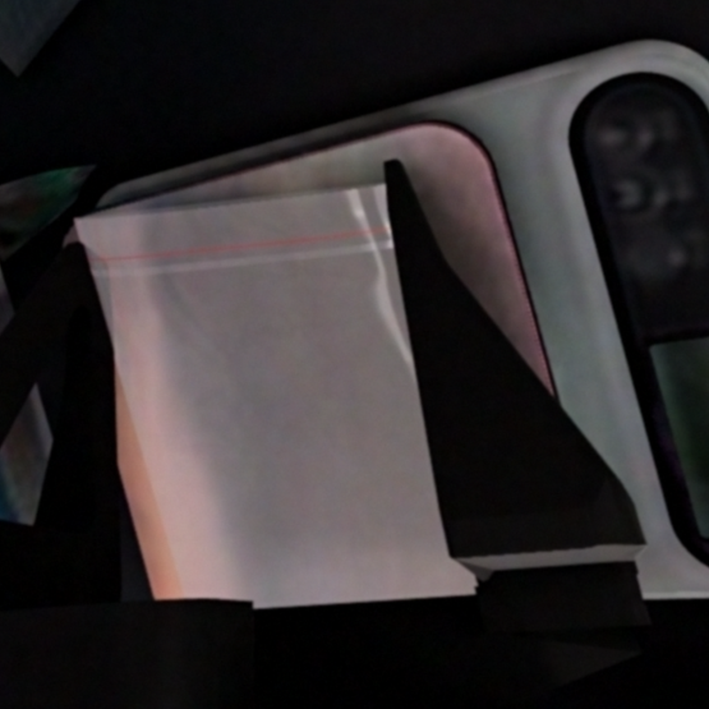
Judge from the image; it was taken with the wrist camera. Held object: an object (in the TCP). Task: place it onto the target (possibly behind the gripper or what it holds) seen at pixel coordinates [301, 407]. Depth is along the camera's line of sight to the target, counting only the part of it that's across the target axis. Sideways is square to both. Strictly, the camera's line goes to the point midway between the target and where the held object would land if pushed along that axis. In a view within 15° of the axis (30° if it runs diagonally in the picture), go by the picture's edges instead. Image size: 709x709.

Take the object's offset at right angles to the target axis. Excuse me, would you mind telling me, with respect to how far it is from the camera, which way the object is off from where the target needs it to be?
Too near the camera
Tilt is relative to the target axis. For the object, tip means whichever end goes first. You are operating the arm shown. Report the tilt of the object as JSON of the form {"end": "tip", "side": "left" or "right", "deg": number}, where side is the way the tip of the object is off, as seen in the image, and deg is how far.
{"end": "tip", "side": "left", "deg": 4}
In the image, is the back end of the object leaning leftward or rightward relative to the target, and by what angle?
Rightward, 4°
